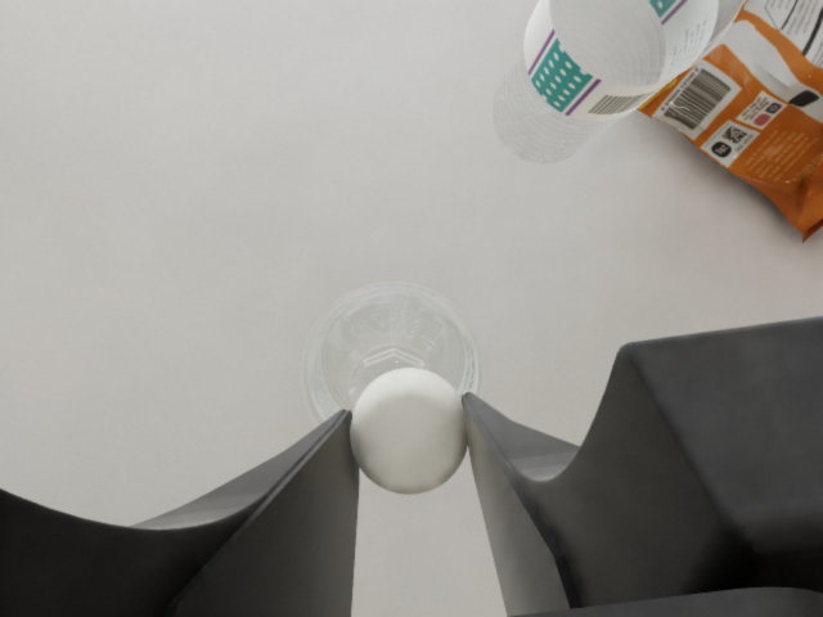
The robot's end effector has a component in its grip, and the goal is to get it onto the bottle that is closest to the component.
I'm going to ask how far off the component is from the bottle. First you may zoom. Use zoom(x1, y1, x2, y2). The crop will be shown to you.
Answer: zoom(290, 280, 540, 530)
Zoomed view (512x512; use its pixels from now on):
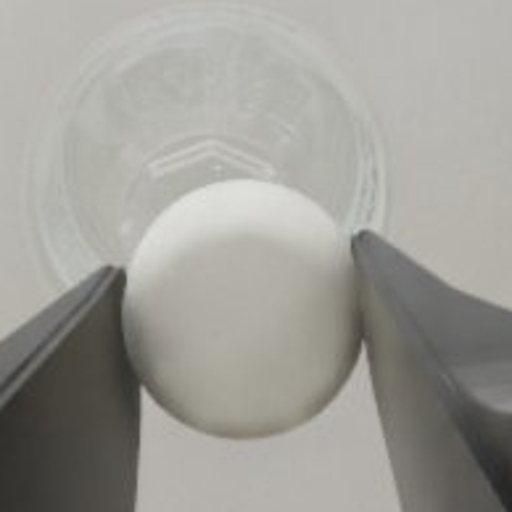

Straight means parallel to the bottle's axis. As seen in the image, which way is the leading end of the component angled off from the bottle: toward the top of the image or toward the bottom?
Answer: top

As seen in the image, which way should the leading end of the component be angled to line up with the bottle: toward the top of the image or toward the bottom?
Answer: bottom

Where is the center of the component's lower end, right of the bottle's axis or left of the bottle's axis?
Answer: right

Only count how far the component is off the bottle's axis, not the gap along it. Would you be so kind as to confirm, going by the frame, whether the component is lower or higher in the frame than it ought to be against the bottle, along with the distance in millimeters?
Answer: Lower, 5.9 mm

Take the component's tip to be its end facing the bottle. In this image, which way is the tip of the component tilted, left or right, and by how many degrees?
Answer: Right, 2 degrees

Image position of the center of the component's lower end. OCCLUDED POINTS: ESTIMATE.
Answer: (244, 294)

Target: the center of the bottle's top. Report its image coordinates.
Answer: (210, 235)

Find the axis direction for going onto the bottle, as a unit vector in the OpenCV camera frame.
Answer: [-0.03, -0.02, 1.00]

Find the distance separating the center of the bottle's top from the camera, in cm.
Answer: 15.1 cm

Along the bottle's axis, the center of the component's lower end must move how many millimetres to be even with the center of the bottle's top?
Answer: Unclear from nearly end-on: about 0 to 15 mm. A look from the side would settle it.

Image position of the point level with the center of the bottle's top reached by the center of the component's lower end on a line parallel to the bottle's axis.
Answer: (243, 280)

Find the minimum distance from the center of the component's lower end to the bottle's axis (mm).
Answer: 7.3 mm
